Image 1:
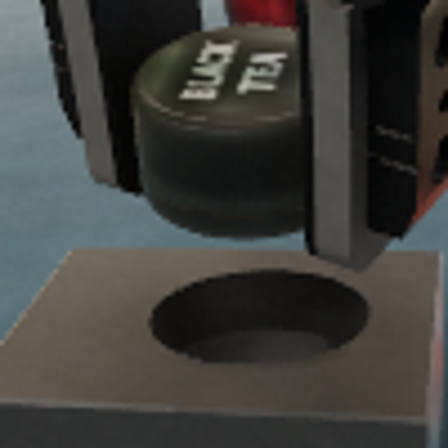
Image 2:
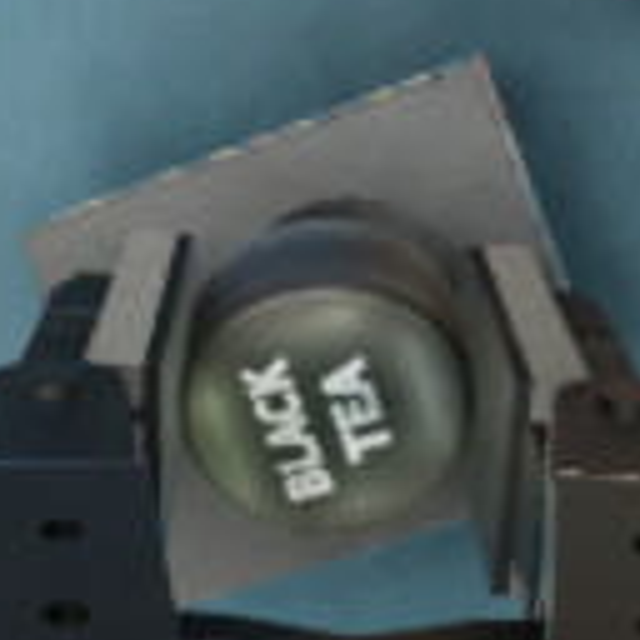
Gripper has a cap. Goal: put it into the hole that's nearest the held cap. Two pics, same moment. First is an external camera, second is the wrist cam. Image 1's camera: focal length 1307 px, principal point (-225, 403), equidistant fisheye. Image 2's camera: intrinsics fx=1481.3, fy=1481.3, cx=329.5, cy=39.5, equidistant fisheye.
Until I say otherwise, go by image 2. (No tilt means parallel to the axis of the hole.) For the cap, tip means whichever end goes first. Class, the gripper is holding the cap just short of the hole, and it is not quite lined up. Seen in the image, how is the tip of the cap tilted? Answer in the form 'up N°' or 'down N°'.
up 12°
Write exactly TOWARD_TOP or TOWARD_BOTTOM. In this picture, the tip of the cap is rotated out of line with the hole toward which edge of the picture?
TOWARD_TOP
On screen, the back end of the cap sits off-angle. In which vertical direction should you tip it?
Up
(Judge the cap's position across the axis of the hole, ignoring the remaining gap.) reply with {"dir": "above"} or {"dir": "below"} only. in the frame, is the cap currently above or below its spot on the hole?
{"dir": "above"}
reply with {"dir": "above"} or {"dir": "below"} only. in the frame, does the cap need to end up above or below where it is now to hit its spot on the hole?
{"dir": "below"}
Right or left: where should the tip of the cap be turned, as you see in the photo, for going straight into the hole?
right
